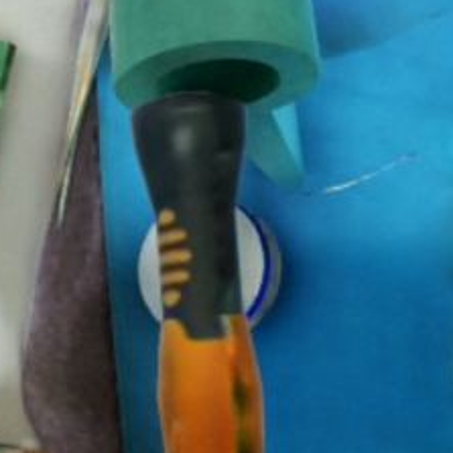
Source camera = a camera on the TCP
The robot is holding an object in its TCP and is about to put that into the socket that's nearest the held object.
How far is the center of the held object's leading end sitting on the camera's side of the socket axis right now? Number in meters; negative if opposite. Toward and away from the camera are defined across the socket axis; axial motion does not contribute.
0.0055
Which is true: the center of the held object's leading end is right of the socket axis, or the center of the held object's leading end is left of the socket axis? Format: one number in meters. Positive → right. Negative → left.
-0.0050
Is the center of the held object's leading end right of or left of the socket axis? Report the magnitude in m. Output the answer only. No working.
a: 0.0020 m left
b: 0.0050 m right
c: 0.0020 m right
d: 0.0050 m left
d
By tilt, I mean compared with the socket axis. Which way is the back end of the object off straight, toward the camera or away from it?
Away from the camera, by 3°.
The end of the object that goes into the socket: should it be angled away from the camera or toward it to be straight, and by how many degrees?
Away from the camera, 3°
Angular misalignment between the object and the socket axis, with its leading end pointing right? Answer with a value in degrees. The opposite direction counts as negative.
1
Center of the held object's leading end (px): [187, 102]
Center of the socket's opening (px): [217, 85]
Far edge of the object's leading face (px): [190, 118]
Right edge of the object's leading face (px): [240, 98]
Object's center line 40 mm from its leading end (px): [207, 362]
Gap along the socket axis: 0.0046 m
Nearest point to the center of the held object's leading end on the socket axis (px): [220, 112]
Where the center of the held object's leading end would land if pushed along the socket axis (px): [185, 75]
